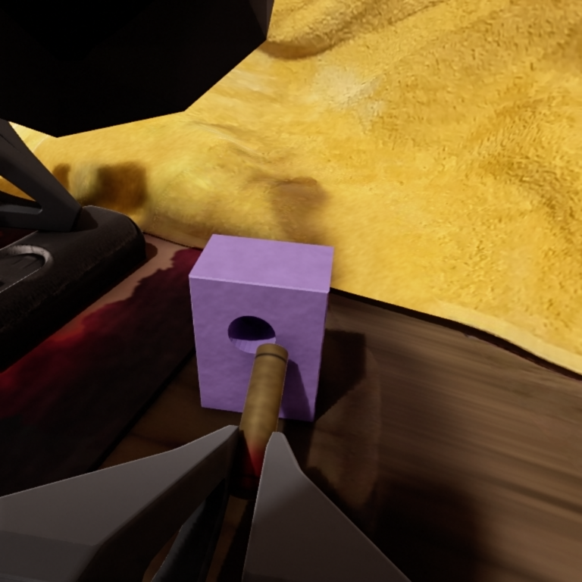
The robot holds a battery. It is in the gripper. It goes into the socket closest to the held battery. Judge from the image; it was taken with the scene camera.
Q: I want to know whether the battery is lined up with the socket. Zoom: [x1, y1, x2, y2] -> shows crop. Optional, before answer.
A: [190, 310, 380, 500]
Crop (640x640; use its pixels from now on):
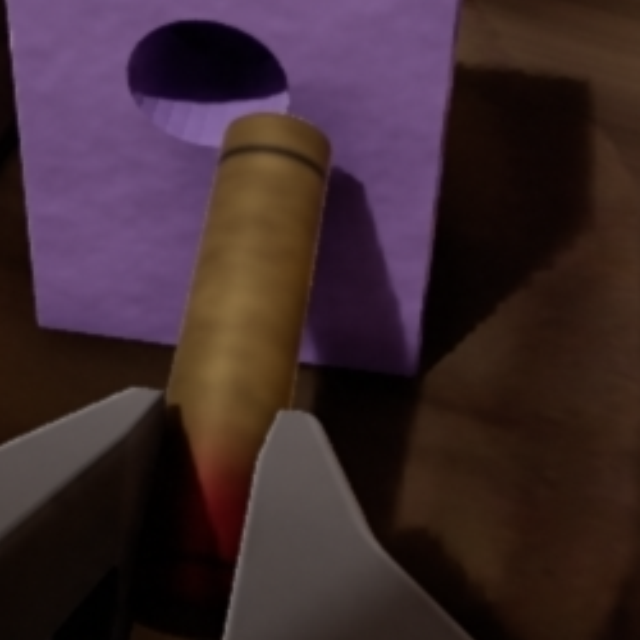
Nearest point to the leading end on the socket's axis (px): (201, 105)
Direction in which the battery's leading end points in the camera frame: [0.13, -0.76, 0.64]
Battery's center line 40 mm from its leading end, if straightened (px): (191, 498)
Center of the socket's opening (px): (207, 85)
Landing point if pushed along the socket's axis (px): (285, 108)
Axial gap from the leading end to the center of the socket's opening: 2.9 mm
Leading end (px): (280, 129)
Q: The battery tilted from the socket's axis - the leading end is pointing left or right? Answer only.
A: Left
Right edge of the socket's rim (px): (287, 106)
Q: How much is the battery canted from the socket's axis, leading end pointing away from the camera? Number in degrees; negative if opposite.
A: -15
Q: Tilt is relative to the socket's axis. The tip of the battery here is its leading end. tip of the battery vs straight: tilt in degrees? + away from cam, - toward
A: -15°
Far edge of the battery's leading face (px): (271, 156)
